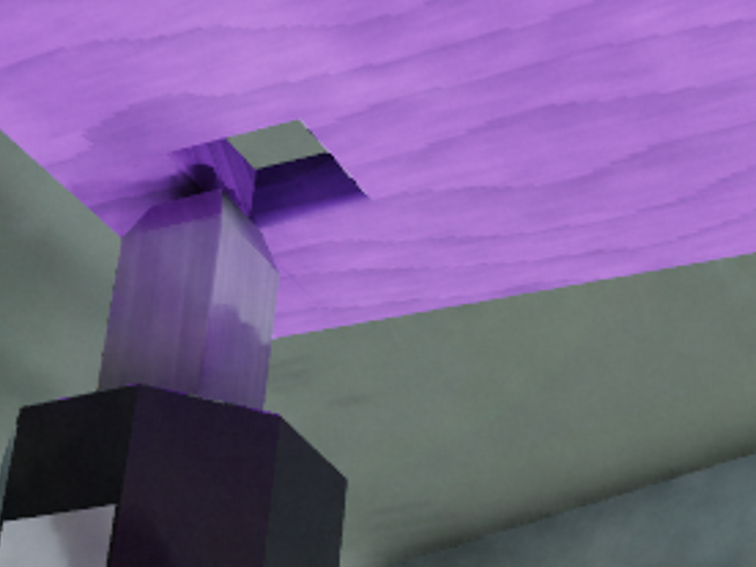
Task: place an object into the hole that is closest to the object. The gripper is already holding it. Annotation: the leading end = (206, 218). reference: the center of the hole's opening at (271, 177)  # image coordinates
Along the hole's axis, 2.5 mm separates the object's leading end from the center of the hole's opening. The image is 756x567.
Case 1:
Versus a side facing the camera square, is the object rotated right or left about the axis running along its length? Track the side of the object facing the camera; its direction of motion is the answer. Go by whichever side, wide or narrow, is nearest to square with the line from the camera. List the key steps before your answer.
Across its leading end, its midline runs from (166, 228) to (247, 207)
Square to the camera, that would run from (159, 211) to (253, 224)
So it's rolled about 36° left
Answer: Left
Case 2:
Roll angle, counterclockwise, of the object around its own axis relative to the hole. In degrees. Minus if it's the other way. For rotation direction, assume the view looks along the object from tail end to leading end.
-1
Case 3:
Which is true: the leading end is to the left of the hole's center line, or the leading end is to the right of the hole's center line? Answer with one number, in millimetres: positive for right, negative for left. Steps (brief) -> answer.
Leading end at (206, 218), hole at (271, 177)
Gap along the axis ≈ 2.5 mm
Pushed straight in, it lands at (210, 193)
Its miss has a component of 58.1 px left
Scale that way ≈ 11.83 px/mm
Offset = 58.1 / 11.83 = 4.9 mm
Answer: -4.9
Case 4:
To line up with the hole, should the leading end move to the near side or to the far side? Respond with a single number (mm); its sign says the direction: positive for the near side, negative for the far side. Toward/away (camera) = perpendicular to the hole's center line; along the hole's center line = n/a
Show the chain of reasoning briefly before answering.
Leading end at (206, 218), hole at (271, 177)
Gap along the axis ≈ 2.5 mm
Pushed straight in, it lands at (210, 193)
Its miss has a component of 23.8 px to the far side
Scale that way ≈ 6.49 px/mm
Offset = 23.8 / 6.49 = 3.7 mm
Answer: 3.7
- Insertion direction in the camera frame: [0.15, -0.91, 0.39]
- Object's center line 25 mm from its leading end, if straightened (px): (164, 485)
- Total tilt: 3°
